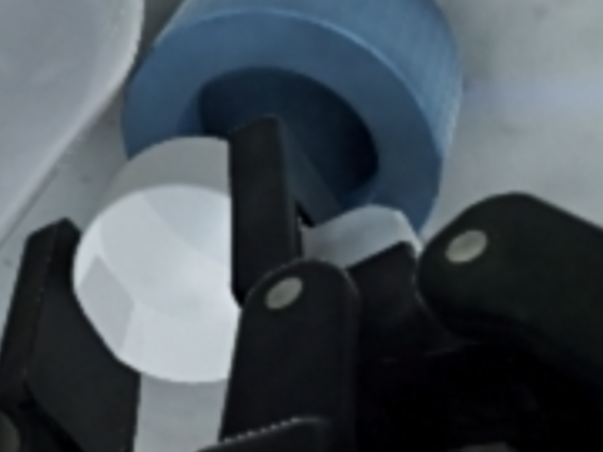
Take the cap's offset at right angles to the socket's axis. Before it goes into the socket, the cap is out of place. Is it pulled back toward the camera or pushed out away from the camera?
Pushed out
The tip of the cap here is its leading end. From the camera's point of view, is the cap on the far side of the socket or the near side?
The far side
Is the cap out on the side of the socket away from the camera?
Yes
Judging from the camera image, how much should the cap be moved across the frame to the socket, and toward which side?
4.9 mm toward the right
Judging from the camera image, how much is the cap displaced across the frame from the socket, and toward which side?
4.9 mm toward the left
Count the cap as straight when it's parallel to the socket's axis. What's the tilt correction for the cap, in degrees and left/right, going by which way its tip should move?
4.8° right
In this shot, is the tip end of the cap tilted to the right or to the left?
It's tilted to the left.
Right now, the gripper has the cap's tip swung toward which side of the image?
Left
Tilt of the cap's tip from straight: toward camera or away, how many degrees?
Away, 18.1°
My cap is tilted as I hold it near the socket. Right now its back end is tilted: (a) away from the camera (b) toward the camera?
b
